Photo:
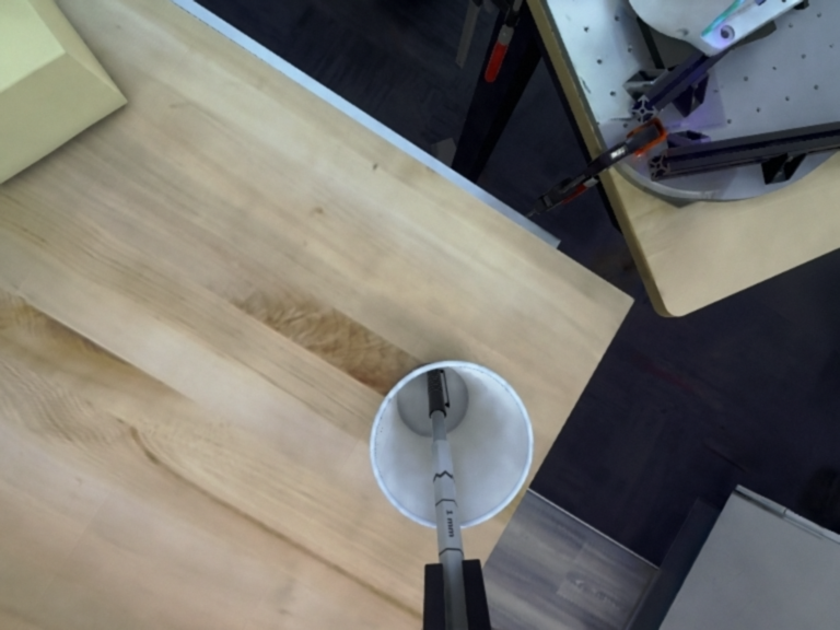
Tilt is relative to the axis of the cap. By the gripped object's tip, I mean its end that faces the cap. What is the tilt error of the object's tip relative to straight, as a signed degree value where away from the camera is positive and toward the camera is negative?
+7°
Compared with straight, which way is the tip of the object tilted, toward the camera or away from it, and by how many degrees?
Away from the camera, 7°
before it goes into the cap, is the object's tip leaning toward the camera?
no
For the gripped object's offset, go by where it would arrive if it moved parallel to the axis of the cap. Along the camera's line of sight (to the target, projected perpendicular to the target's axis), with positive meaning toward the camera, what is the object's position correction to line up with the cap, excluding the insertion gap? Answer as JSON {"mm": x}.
{"mm": -2.9}
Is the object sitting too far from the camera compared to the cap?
No
